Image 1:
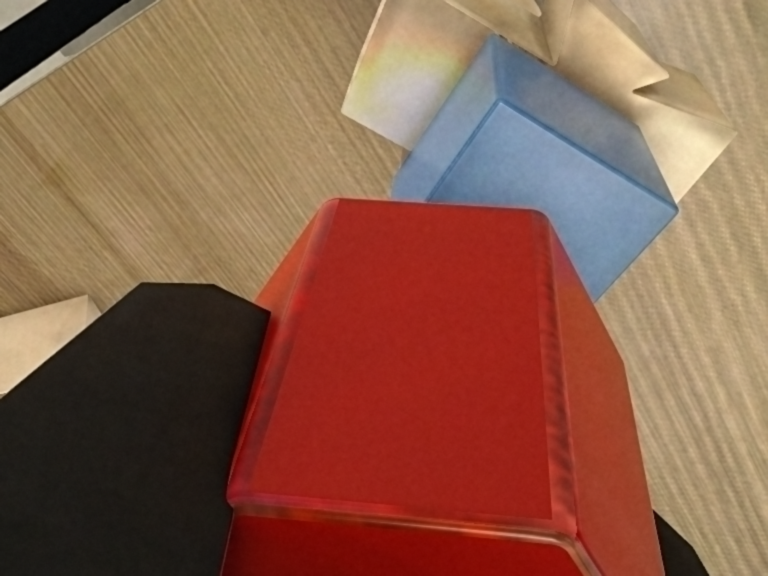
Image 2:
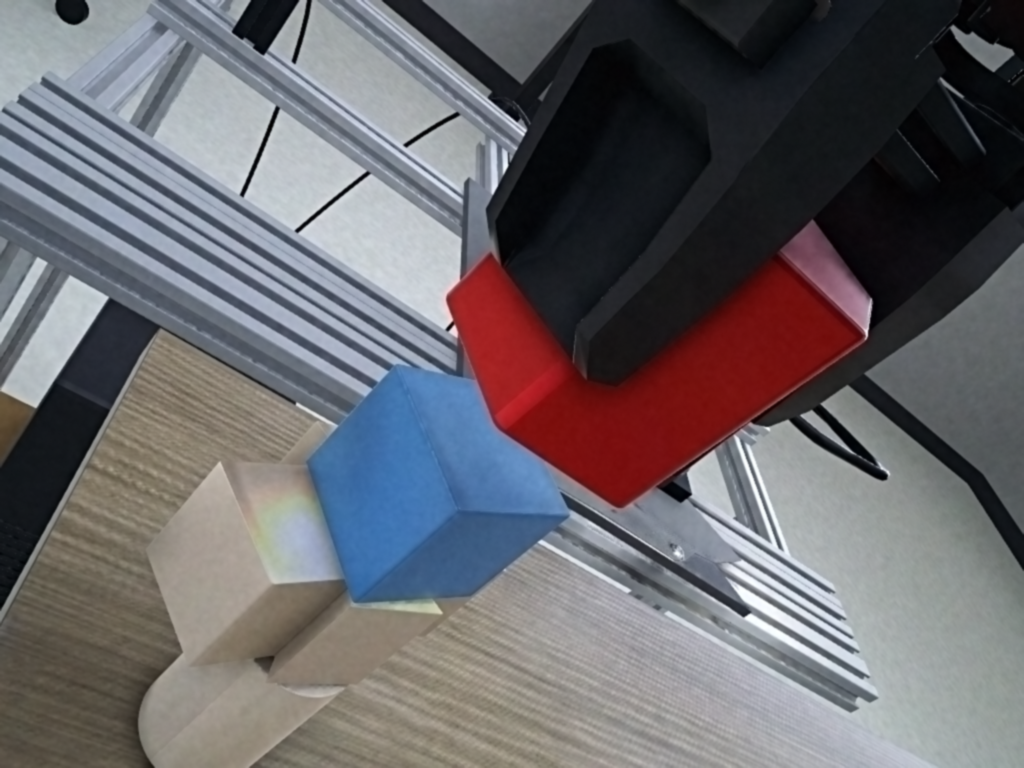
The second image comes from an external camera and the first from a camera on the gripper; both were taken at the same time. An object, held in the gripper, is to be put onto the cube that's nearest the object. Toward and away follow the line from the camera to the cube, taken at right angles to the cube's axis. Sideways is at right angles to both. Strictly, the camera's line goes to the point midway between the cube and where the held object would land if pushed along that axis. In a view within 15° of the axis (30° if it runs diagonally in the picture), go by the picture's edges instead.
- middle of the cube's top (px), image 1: (524, 241)
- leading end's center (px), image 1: (426, 345)
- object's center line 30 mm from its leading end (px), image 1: (403, 565)
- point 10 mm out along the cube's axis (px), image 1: (528, 279)
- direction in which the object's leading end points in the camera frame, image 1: [0.11, -0.58, 0.81]
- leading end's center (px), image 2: (556, 381)
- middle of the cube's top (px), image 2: (486, 440)
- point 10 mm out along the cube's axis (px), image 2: (522, 406)
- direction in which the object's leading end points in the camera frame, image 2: [-0.66, 0.57, 0.48]
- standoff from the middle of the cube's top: 23.7 mm
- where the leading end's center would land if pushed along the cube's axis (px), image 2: (460, 470)
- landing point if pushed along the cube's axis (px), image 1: (433, 244)
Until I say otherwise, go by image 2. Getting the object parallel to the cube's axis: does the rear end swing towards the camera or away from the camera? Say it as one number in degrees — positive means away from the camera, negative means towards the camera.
1.8
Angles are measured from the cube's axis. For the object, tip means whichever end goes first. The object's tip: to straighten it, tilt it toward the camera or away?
Toward, by 1.8°.
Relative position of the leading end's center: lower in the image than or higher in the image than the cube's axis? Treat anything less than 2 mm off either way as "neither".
neither
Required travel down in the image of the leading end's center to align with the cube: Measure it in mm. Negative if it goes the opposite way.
-0.8
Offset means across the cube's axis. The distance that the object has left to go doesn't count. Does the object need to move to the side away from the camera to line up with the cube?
Yes
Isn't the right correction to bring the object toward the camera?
No
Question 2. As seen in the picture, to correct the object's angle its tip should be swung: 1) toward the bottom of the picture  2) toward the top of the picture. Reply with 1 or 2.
1
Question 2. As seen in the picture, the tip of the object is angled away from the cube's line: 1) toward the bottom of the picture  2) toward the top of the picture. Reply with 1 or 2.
2
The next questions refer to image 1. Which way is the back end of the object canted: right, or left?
It's canted left.
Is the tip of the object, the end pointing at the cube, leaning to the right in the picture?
Yes
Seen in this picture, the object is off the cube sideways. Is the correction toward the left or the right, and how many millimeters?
Toward the right, 12.7 mm
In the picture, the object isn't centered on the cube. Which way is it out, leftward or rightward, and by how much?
Leftward, 12.7 mm
